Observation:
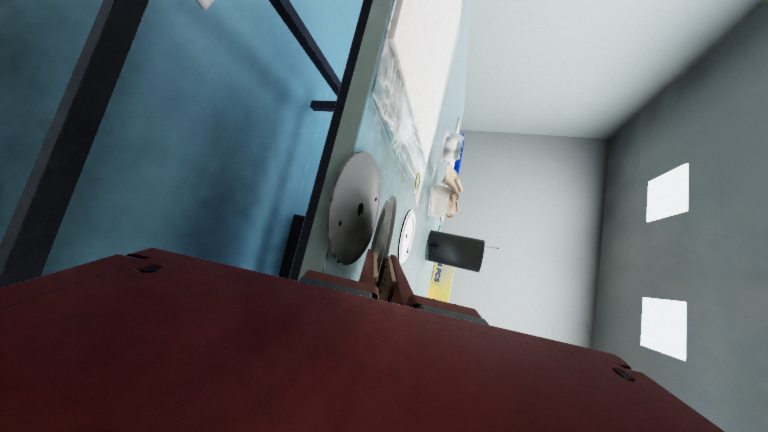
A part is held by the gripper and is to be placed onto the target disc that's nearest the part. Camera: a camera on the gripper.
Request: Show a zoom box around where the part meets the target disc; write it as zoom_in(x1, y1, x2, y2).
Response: zoom_in(140, 72, 500, 432)
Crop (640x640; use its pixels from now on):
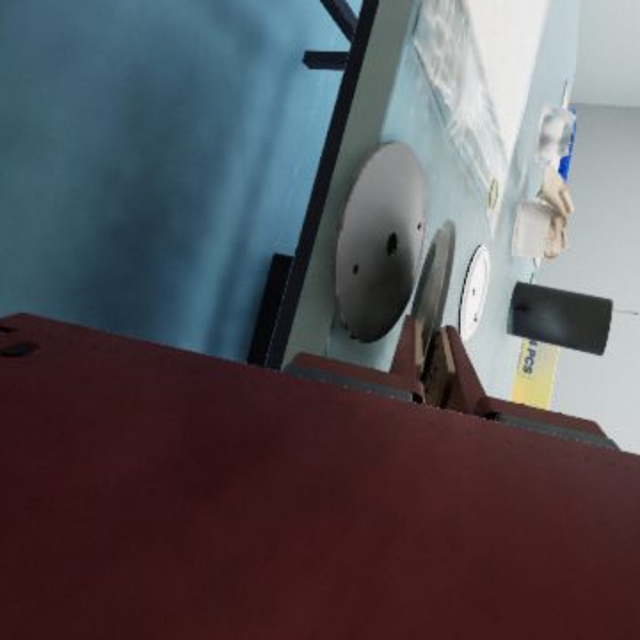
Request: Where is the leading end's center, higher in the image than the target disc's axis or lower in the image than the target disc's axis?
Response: lower
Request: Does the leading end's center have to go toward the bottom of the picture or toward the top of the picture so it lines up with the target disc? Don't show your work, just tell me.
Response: up
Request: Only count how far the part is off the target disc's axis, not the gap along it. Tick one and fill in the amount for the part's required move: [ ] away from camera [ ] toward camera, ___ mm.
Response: Away from camera, 3 mm
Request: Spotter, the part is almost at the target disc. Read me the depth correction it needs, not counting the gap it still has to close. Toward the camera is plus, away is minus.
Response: -3 mm
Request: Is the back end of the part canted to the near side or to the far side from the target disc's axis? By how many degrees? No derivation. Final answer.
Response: far side, 23 degrees
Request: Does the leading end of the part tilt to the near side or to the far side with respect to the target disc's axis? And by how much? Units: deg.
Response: near side, 23 degrees
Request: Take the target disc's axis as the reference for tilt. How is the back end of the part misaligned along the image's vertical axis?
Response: Tilted down
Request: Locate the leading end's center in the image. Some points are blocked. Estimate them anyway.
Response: (414, 320)
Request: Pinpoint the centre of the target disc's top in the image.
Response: (392, 244)
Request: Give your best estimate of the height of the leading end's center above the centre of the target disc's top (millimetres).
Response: 20 mm
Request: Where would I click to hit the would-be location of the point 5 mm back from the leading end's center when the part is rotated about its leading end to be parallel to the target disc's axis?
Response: (425, 323)
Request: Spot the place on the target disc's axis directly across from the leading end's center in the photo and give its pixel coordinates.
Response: (431, 251)
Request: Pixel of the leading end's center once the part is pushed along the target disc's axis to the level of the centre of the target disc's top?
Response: (374, 311)
